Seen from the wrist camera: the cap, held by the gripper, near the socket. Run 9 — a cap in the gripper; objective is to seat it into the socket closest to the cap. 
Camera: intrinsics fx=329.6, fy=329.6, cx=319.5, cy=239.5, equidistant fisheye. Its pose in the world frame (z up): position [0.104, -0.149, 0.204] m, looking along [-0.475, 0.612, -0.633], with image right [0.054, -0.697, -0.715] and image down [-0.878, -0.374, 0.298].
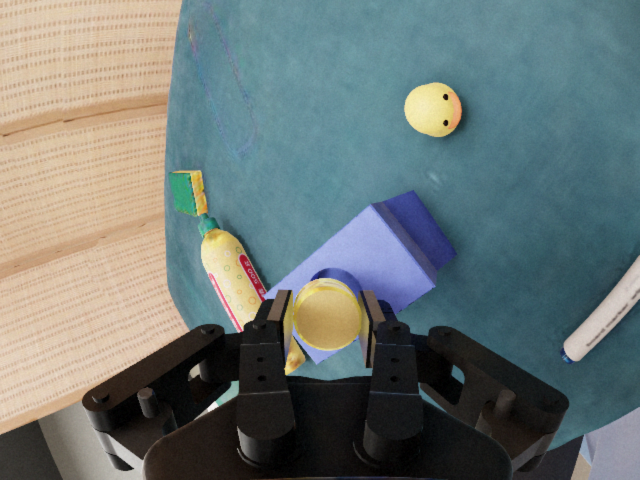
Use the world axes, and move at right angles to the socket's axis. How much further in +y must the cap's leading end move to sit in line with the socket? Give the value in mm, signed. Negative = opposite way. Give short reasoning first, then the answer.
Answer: Move right ≈ -2.4 mm, along [0.17, -0.89, -0.42]
Move down in the image ≈ 0.3 mm, along [-0.94, -0.27, 0.19]
y: -2.4 × -0.89 + 0.3 × -0.27 = 2.1 mm
Answer: 2.1
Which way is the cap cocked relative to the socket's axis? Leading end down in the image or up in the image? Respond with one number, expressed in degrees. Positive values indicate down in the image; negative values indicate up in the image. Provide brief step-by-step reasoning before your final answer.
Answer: Leading end at (325, 309)
20 mm back along its center line: (326, 318)
If it were straight, that would be at (310, 323)
The difference has a component of 6.0 px up in the image
At about 1.98 px/mm, that's 6.0 / 1.98 = 3.0 mm
Its tail end leans asin(3.0 / 20) = 9° that way, so its leading end points down in the image
Answer: 9
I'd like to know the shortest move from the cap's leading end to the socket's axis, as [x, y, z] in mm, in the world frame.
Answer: [-0.7, 2.1, 1.1]
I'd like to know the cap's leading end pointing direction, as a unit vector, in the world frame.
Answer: [-0.47, 0.62, -0.63]
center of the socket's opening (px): (334, 296)
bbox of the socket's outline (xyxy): [307, 267, 363, 323]
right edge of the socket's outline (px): (364, 299)
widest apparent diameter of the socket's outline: 60 px
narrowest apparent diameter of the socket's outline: 53 px
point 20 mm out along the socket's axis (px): (322, 308)
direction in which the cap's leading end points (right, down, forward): [0.00, -0.01, 1.00]
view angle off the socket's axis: 26°
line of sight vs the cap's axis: 13°
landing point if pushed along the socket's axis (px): (338, 296)
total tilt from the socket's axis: 23°
